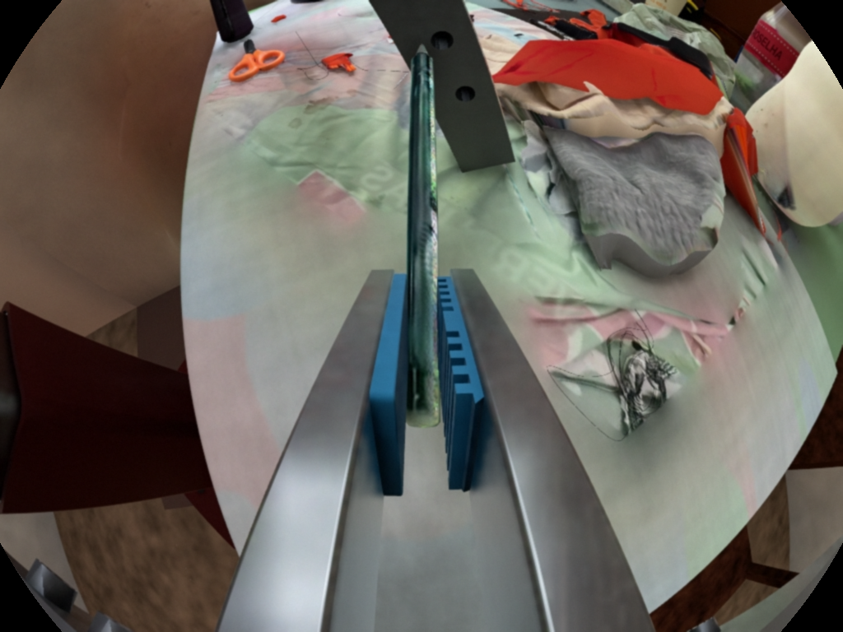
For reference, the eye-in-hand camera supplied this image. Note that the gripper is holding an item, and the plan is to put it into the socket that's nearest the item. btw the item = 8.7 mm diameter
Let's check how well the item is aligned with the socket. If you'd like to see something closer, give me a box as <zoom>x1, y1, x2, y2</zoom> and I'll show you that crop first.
<zoom>370, 0, 490, 120</zoom>
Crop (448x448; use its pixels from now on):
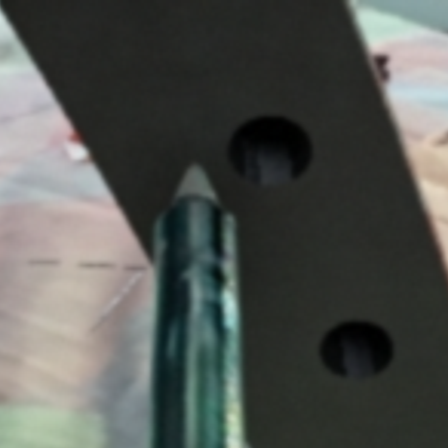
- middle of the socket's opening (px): [270, 151]
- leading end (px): [195, 164]
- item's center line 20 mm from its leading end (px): [195, 256]
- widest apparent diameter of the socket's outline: 86 px
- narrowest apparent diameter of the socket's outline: 69 px
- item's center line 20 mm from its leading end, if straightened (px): [193, 235]
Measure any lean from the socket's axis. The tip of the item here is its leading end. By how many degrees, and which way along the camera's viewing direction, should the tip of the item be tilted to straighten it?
8° away from the camera
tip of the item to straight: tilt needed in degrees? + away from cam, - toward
+8°
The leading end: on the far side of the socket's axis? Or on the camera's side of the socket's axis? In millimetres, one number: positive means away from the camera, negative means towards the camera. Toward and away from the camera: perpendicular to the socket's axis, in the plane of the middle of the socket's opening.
-0.8
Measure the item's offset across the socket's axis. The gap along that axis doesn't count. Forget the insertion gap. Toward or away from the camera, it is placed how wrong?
Too much toward the camera
